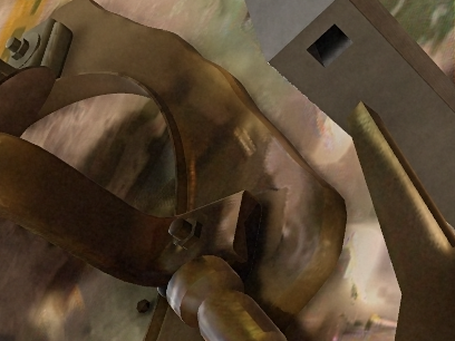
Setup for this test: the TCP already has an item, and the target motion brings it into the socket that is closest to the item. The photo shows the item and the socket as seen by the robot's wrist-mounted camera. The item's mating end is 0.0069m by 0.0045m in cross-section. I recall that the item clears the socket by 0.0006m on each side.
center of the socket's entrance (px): x=329, y=46
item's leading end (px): x=361, y=115
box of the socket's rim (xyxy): [305, 23, 353, 68]
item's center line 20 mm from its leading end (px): x=389, y=174
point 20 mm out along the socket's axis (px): x=353, y=99
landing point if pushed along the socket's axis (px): x=339, y=65
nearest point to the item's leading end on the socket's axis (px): x=351, y=96
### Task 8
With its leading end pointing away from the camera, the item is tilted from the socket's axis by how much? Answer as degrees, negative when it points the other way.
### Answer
1
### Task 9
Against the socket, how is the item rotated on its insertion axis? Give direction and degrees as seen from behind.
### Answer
Anticlockwise 5°
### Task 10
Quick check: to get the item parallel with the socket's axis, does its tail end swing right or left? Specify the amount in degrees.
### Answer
1° left
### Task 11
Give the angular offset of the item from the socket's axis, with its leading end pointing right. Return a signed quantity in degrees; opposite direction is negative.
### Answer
-1
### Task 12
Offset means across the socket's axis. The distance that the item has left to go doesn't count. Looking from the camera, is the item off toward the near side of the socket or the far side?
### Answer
Far side
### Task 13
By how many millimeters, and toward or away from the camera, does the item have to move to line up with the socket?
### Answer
4.7 mm toward the camera.
